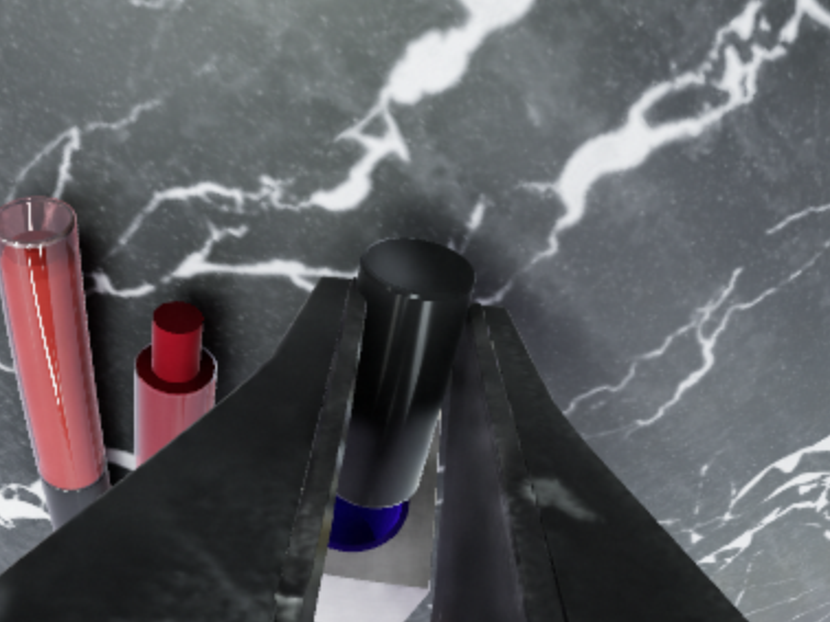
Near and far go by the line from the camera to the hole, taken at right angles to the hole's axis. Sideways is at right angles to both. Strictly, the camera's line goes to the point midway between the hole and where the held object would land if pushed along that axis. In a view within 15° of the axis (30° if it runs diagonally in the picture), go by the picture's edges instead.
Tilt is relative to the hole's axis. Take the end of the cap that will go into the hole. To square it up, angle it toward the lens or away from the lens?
Away from the lens
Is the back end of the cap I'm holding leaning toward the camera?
No.
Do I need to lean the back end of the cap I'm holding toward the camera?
Yes.
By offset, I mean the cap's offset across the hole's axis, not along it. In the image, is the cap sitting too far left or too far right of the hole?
Right
